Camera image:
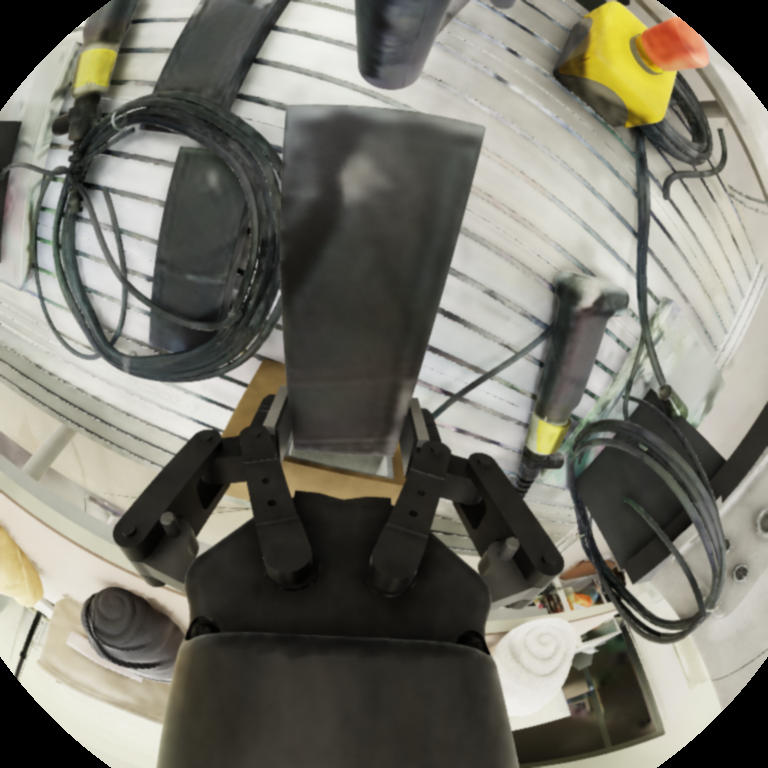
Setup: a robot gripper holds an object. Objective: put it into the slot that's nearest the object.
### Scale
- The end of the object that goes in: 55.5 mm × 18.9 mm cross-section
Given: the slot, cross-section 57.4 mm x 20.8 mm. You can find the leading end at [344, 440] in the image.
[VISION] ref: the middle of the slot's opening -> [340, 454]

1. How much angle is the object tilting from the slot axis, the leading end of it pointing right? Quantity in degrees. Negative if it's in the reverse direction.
10
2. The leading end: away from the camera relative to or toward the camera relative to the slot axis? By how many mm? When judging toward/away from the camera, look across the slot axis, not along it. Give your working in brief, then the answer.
Leading end at [344, 440], slot at [340, 454]
Gap along the axis ≈ 11.3 mm
Pushed straight in, it lands at [339, 454]
Its miss has a component of 0.5 px toward the camera
Scale that way ≈ 1.15 px/mm
Offset = 0.5 / 1.15 = 0.4 mm
=> Toward, 0.4 mm
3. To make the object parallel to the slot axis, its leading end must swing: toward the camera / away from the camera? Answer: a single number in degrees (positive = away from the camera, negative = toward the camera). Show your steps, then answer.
If it were straight, the object would be seen about 51° from end-on
It's seen about 35° from end-on
Its tail end leans 51 - 35 = 16° toward the camera, so its leading end points away from the camera
=> -16
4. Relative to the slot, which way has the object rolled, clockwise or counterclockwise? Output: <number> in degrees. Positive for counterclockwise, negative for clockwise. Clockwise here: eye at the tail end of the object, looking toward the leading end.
1
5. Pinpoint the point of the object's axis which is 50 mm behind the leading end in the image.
[347, 374]
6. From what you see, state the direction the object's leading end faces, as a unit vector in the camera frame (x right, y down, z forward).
[-0.11, 0.71, 0.70]
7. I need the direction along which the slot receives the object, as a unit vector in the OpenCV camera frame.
[-0.32, 0.83, 0.46]
